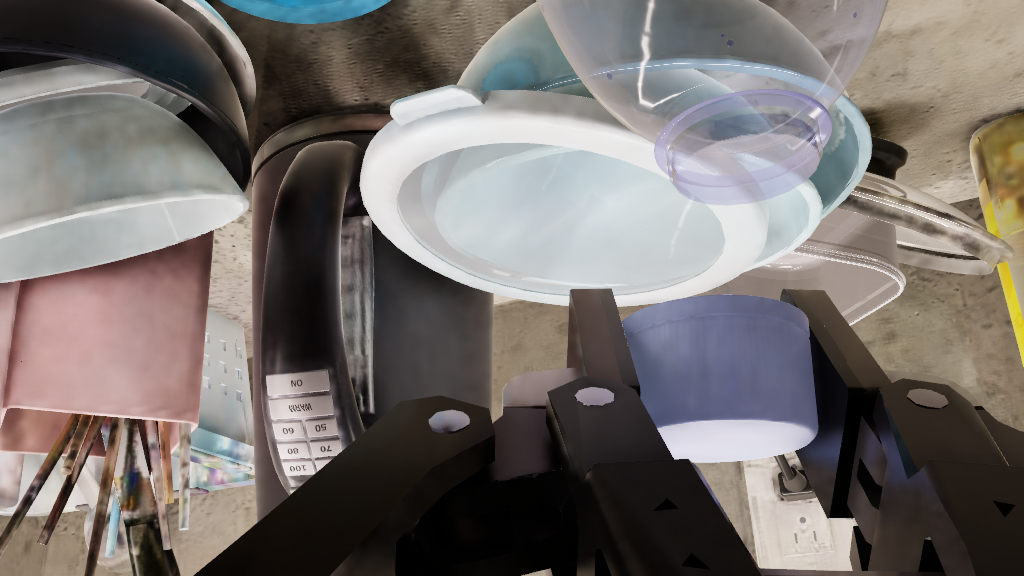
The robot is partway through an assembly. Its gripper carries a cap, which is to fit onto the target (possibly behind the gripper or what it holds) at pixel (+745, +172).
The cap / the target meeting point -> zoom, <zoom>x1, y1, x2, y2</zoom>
<zoom>500, 0, 1010, 510</zoom>
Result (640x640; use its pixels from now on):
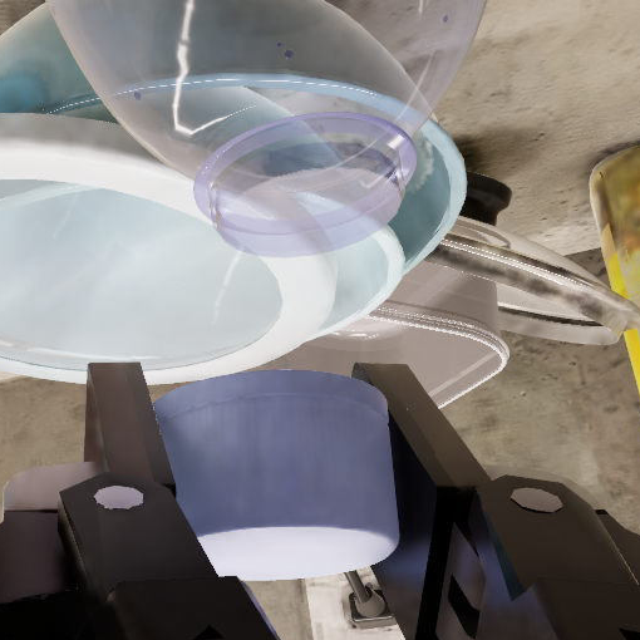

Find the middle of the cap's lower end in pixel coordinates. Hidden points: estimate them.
(263, 412)

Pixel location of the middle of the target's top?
(308, 216)

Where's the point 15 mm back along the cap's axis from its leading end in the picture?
(272, 528)

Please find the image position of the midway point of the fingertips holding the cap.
(238, 426)

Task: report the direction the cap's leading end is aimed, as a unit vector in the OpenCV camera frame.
[0.00, -0.93, 0.38]

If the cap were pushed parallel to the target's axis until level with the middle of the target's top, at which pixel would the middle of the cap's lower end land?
(236, 209)

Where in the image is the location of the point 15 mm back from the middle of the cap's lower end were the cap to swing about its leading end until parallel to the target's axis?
(279, 527)

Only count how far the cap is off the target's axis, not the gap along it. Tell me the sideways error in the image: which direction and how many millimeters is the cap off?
Left, 9 mm

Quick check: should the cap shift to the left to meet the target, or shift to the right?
It should shift to the right.

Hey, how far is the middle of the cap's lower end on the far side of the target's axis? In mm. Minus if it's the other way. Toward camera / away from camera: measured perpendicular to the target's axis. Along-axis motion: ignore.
-5

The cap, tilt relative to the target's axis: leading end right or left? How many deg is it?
right, 3.0 degrees

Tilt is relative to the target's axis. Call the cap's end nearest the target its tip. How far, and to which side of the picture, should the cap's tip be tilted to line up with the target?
3.0° to the left

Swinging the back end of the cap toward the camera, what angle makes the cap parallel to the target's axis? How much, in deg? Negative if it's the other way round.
0.2
